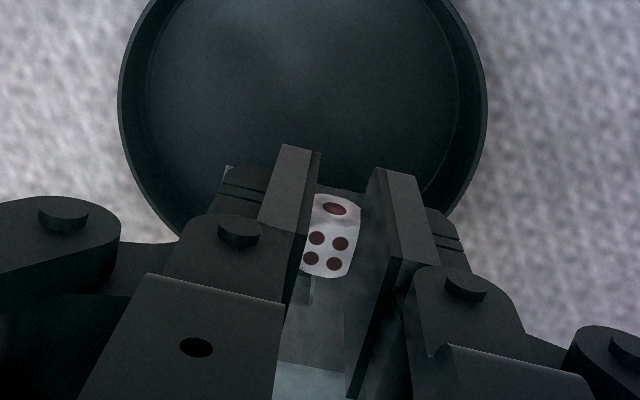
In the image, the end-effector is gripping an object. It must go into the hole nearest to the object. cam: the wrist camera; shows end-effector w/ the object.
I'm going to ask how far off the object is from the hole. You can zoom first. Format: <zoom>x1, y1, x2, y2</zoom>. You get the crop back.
<zoom>200, 160, 440, 400</zoom>
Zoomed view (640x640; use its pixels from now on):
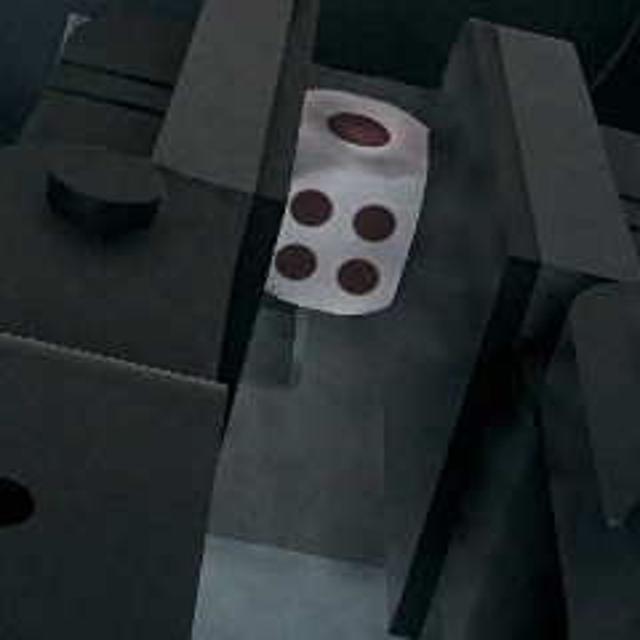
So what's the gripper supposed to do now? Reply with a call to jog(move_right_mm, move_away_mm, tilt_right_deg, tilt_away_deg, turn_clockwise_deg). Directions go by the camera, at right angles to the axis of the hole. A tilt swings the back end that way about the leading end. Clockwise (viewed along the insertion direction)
jog(-6.1, -2.0, -1, -14, -1)
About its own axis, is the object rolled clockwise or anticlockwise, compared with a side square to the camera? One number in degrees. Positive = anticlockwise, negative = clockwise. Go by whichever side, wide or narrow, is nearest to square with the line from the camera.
6
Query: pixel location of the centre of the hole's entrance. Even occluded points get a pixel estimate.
(215, 301)
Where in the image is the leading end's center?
(317, 268)
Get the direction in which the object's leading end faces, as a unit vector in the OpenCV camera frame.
[-0.24, 0.86, 0.45]
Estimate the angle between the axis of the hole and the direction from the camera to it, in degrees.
43
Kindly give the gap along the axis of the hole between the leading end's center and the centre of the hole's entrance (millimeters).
3.5
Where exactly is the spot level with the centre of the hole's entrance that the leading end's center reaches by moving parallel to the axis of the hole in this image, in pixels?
(307, 303)
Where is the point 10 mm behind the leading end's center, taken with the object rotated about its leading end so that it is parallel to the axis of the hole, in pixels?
(348, 162)
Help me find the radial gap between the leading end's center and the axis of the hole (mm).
6.4
